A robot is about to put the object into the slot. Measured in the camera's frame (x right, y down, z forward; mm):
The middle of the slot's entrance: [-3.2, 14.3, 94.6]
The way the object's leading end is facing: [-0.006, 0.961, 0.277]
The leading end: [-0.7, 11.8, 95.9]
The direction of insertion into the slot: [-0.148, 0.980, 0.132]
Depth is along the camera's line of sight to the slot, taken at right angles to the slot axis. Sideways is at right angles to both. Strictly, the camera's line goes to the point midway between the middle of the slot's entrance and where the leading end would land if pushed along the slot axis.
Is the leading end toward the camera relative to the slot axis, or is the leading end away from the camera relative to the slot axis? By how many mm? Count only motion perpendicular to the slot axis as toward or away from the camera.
away, 1.6 mm

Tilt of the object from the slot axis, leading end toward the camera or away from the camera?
away

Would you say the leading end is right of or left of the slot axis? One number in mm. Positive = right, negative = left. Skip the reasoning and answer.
2.0

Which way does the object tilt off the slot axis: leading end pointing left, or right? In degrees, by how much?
right, 8 deg
